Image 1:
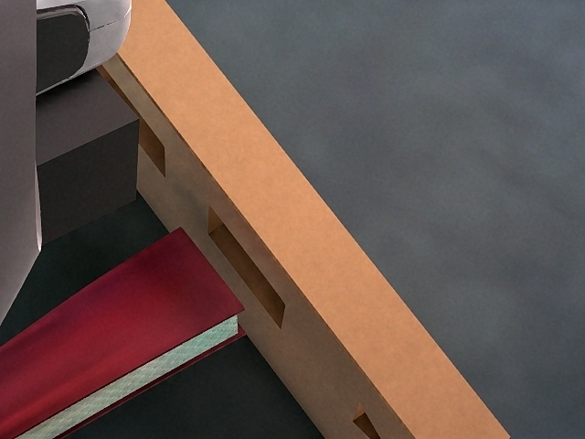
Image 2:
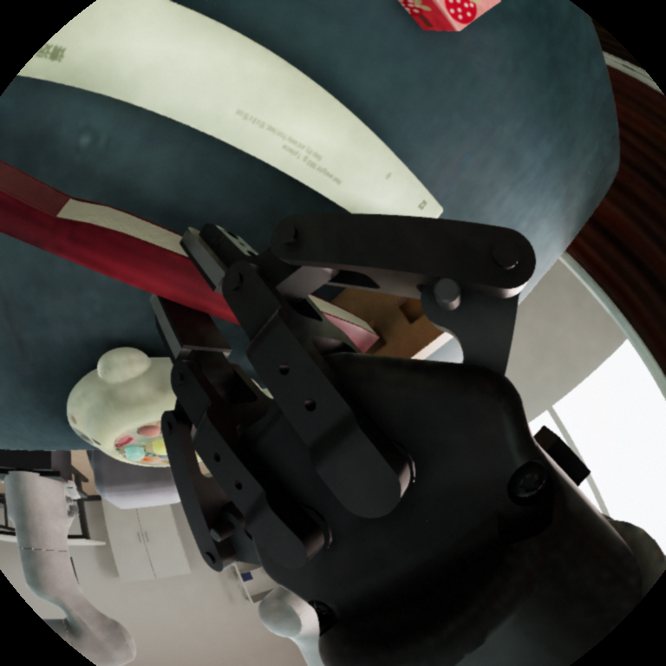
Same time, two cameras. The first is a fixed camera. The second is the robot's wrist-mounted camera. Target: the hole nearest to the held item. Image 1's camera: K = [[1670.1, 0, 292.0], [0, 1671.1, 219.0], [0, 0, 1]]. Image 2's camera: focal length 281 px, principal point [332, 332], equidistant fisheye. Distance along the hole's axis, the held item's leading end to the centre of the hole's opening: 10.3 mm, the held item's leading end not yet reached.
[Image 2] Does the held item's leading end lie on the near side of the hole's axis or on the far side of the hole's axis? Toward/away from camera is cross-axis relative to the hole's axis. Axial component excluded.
near side
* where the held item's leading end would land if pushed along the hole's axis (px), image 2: [364, 346]
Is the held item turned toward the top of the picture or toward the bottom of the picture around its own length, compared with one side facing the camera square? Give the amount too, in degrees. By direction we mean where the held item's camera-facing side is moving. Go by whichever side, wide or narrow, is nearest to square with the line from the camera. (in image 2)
25.1 degrees down
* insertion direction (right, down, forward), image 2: [0.57, 0.25, 0.78]
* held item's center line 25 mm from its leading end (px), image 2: [340, 336]
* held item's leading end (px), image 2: [358, 343]
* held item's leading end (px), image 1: [213, 280]
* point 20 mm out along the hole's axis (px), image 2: [348, 340]
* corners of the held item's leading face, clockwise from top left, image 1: [180, 225], [245, 306], [246, 334], [183, 255]
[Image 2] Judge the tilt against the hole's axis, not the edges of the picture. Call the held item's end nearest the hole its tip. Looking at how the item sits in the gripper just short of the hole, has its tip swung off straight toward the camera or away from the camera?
Its tip has swung 1.7° away from the camera.
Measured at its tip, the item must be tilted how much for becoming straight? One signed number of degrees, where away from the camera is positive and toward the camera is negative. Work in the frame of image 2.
-1.7°
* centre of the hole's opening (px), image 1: [245, 267]
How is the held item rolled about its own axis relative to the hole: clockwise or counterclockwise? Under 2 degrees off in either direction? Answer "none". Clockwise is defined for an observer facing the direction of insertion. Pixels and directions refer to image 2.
counterclockwise
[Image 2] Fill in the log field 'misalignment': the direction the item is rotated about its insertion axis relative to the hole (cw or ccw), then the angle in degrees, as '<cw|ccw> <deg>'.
ccw 7.6
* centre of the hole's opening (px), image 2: [361, 345]
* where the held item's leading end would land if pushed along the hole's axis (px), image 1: [242, 260]
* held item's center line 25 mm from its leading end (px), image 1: [142, 326]
